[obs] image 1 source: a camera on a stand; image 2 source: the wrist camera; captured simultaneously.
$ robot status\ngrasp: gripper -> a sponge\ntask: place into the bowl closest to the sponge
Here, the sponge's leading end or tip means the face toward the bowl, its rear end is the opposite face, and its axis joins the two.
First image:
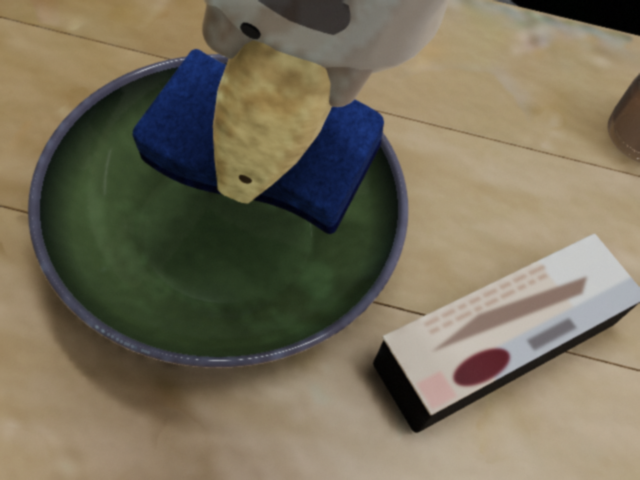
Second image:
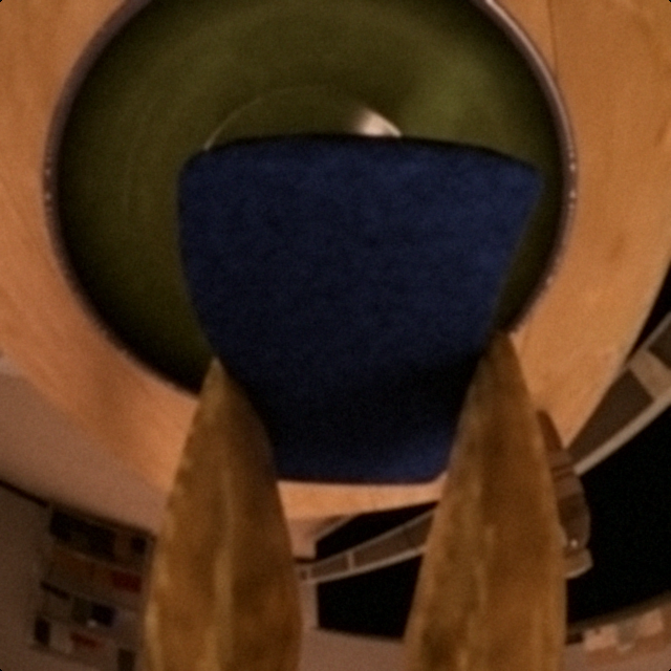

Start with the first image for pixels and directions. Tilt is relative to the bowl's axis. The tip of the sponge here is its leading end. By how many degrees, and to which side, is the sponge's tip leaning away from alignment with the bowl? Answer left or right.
5.8 degrees, right
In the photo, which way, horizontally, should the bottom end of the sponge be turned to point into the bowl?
Left
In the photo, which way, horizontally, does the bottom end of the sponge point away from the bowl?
Right
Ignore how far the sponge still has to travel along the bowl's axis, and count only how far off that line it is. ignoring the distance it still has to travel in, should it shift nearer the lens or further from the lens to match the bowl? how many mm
nearer the lens, 7.0 mm
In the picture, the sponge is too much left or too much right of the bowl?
Too much right
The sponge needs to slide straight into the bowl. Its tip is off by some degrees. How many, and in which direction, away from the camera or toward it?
3.0 degrees, away from the camera.
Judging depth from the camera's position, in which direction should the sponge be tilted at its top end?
Away from the camera's position
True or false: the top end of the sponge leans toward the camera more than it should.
True
